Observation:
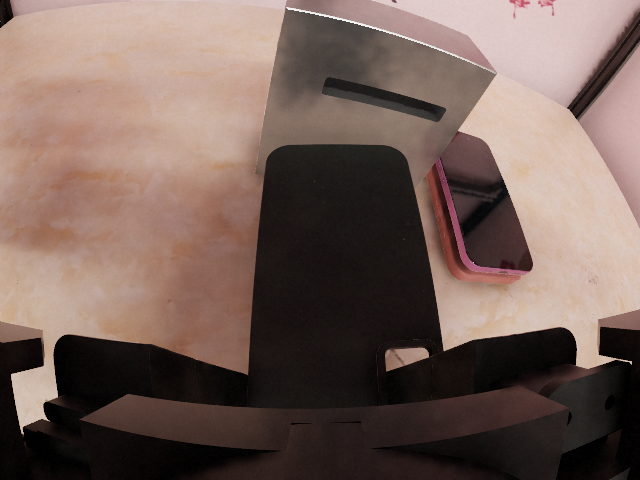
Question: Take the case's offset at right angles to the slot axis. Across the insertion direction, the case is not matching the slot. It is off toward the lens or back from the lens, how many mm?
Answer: Back from the lens, 8.4 mm.
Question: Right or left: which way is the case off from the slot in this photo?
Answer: It's off to the left.
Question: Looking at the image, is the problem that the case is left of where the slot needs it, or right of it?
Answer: It's left of it.
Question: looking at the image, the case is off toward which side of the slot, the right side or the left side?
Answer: the left side
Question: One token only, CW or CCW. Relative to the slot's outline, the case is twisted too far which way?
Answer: CCW
